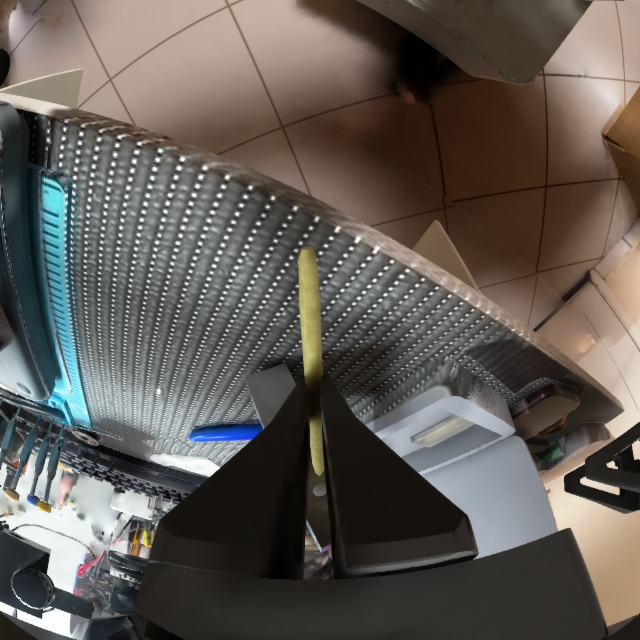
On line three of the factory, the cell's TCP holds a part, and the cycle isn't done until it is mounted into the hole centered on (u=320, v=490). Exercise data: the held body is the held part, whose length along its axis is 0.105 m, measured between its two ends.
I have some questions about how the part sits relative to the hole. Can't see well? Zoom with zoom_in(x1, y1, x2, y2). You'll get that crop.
zoom_in(280, 420, 380, 520)
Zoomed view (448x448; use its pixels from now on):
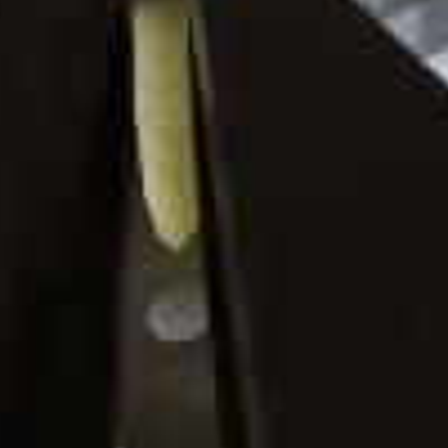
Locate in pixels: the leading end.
x=177, y=243
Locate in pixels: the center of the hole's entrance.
x=181, y=314
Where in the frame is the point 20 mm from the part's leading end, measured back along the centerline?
x=170, y=133
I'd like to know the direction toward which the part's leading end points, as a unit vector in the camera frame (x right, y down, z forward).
[0.03, 0.87, 0.50]
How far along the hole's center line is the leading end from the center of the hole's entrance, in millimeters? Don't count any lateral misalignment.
Can't tell exactly when looking along the axis: probably 0 to 13 mm. A side view would help.
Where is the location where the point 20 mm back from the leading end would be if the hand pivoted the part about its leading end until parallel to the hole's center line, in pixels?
x=176, y=182
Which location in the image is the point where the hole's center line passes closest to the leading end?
x=181, y=311
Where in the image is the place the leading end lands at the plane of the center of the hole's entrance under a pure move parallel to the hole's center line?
x=177, y=247
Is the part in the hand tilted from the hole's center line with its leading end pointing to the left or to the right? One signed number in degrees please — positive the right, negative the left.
2
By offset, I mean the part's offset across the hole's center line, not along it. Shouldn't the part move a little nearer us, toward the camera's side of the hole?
Yes
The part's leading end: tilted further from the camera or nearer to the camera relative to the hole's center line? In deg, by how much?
16° nearer
